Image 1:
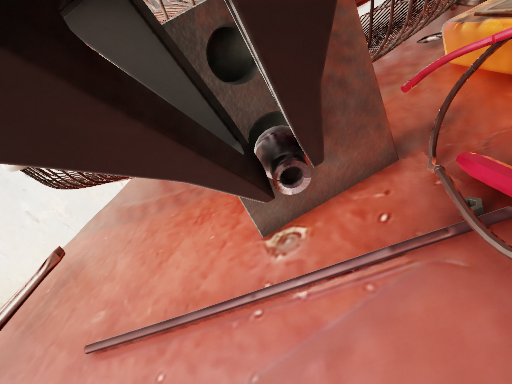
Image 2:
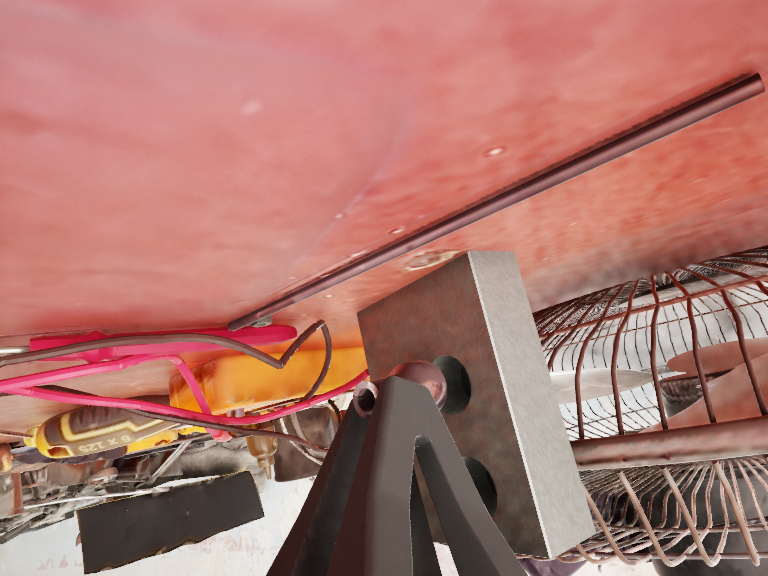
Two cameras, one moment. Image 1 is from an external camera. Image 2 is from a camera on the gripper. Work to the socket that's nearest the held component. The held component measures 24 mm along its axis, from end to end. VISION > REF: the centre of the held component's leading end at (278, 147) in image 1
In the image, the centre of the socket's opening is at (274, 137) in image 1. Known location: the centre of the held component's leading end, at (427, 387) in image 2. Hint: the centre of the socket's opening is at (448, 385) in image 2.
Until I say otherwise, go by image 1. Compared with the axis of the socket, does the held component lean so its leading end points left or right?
Right
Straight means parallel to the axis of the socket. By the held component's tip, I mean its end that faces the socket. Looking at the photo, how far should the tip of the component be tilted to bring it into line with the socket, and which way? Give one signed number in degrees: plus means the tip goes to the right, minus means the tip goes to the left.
-10°
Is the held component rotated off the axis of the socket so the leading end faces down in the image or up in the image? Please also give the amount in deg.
4° up
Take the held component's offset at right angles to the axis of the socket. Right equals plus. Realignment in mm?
1.4 mm
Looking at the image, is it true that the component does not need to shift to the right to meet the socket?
No
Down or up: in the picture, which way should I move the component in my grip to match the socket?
up
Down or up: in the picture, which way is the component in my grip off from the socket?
down
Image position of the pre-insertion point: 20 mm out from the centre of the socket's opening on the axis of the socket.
(293, 151)
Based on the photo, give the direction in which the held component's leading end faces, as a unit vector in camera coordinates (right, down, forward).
[-0.06, -0.45, 0.89]
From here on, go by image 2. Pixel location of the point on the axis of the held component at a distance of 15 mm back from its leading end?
(392, 394)
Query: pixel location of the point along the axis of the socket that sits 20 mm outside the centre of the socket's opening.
(395, 396)
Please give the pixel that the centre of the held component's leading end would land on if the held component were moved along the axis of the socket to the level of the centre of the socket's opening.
(451, 382)
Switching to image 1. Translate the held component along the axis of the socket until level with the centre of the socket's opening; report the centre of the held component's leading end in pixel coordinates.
(270, 141)
